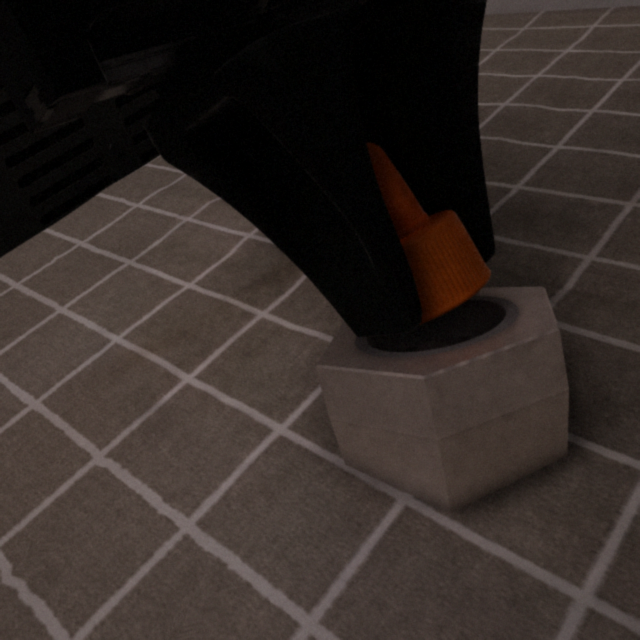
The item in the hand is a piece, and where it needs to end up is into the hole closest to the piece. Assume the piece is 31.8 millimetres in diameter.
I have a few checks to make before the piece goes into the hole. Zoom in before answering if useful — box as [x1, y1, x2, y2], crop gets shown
[340, 150, 590, 400]
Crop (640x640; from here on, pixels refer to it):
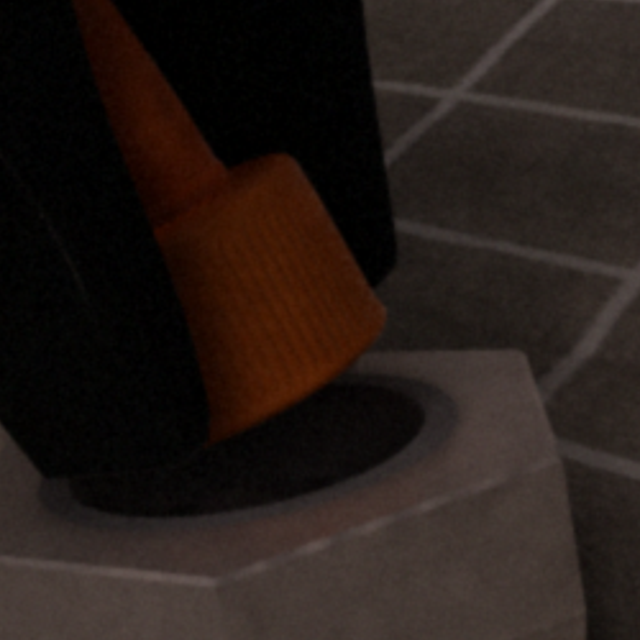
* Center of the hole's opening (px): [241, 445]
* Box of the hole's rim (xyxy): [67, 383, 425, 517]
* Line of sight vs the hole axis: 72 degrees
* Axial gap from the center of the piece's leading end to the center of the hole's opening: 5.6 mm
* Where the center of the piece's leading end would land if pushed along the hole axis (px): [259, 432]
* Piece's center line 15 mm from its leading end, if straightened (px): [220, 247]

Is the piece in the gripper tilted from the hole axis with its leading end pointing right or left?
Right

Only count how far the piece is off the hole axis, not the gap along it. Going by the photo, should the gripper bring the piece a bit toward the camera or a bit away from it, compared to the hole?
A bit toward the camera, 3.1 mm.

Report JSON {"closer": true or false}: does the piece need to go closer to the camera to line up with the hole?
{"closer": true}

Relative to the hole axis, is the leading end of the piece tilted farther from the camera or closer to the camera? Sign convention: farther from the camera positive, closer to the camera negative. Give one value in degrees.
-1
